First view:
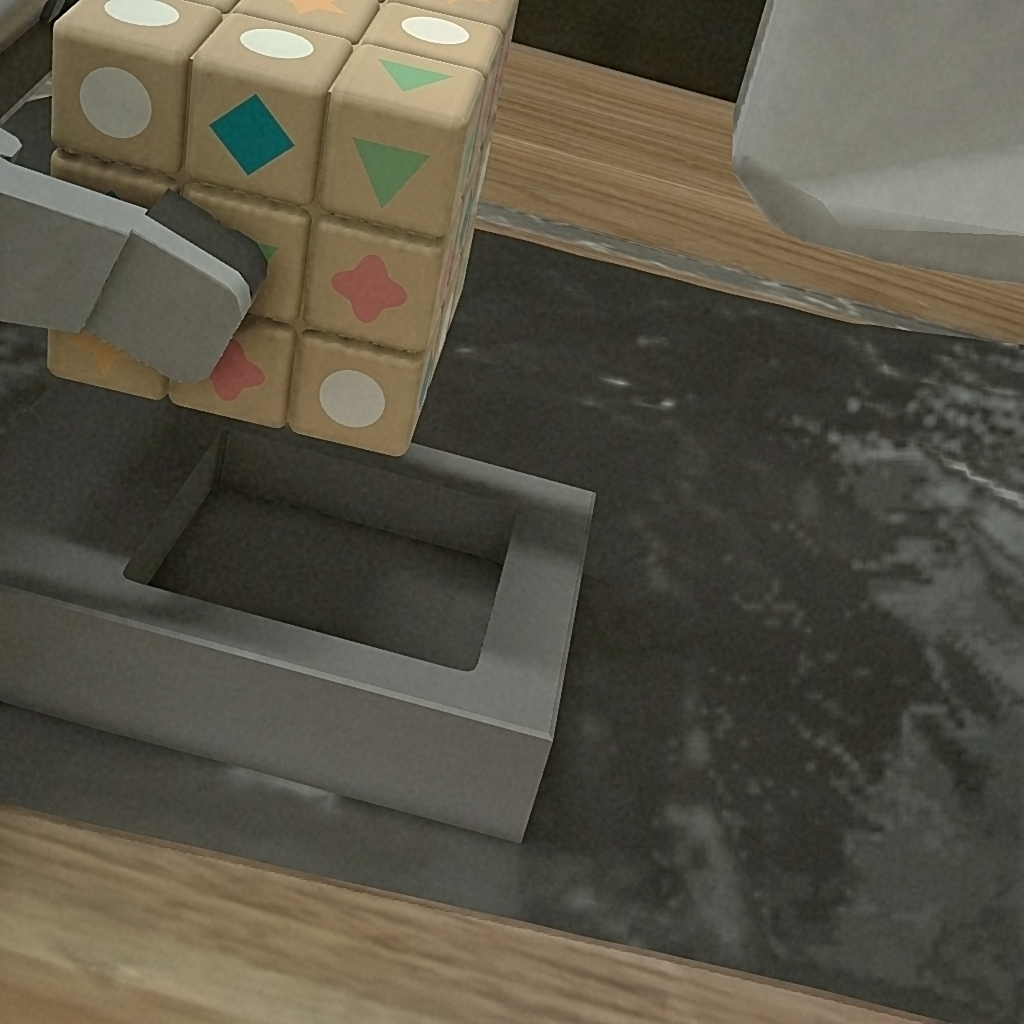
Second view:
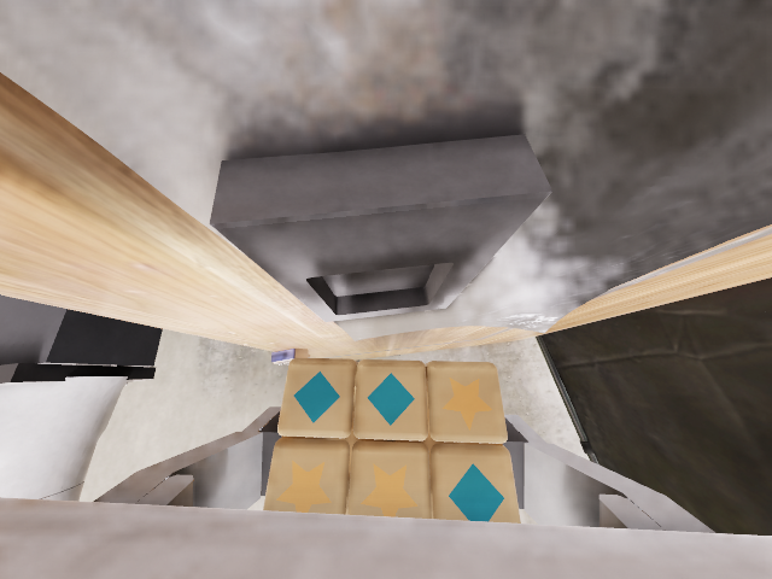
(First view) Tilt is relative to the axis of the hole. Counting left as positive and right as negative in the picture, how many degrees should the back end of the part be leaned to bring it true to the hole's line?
-2.6°

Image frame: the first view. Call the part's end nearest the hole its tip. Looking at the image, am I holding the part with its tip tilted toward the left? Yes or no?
No

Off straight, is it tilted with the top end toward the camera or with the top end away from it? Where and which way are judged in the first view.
Top toward

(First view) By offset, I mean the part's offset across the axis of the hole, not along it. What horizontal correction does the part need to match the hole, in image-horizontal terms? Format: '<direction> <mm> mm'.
right 18 mm

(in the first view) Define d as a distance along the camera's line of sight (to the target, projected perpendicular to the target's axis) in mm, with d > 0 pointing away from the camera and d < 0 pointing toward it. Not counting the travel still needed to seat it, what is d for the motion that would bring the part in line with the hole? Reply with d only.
-3

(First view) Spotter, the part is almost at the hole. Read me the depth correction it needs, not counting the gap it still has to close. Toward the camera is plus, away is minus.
+3 mm

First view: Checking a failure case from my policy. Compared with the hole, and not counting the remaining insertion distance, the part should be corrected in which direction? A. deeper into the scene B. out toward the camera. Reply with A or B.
B
